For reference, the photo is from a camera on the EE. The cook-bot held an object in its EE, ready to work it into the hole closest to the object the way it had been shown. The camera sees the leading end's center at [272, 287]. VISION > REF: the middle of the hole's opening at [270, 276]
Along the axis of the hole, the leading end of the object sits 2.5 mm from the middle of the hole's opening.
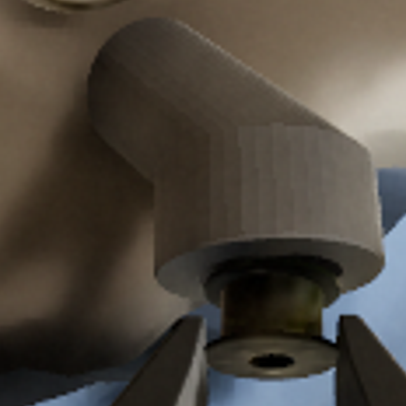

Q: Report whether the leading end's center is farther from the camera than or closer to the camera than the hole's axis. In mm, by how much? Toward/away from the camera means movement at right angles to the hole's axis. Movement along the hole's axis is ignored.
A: 2.6 mm closer
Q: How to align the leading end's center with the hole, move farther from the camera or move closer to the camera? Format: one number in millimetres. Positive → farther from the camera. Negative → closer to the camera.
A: +2.6
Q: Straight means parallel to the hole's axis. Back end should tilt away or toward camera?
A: away
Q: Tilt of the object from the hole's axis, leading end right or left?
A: Right
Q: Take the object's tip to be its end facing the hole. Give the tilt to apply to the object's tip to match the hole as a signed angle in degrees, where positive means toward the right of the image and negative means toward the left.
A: -3°
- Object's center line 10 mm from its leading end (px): [272, 350]
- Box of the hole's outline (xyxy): [198, 253, 342, 296]
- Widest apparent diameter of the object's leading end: 136 px
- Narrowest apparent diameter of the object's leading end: 54 px
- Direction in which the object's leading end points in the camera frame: [0.01, -0.84, 0.55]
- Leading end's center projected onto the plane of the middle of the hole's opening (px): [271, 271]
